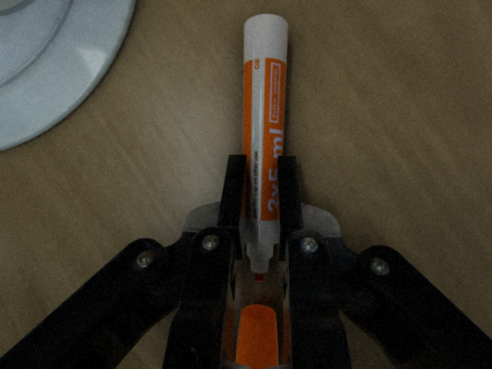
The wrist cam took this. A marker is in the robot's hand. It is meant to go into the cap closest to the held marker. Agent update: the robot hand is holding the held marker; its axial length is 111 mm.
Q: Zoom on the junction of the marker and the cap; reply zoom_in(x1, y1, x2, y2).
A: zoom_in(190, 209, 350, 369)
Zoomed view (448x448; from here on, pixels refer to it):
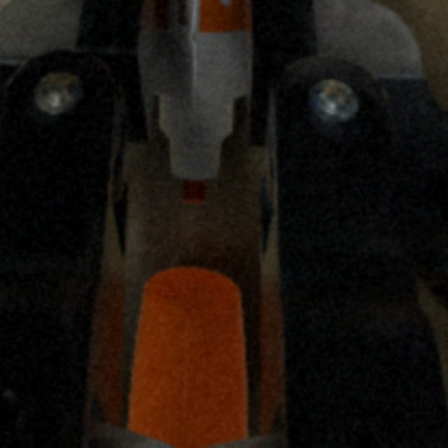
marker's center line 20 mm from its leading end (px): x=197, y=81
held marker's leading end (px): x=193, y=206
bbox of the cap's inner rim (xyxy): [151, 269, 233, 309]
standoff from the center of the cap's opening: 0.0121 m
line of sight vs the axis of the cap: 64°
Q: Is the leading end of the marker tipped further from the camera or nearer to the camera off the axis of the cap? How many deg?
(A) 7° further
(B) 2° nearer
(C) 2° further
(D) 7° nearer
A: C
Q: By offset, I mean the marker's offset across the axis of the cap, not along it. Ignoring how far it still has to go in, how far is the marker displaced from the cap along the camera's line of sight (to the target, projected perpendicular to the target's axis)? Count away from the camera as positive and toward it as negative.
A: +1.8 mm
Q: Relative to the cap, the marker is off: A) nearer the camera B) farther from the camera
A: B
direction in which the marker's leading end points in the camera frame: [-0.02, 1.00, 0.05]
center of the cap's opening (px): x=192, y=288
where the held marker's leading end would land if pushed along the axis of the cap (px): x=190, y=282
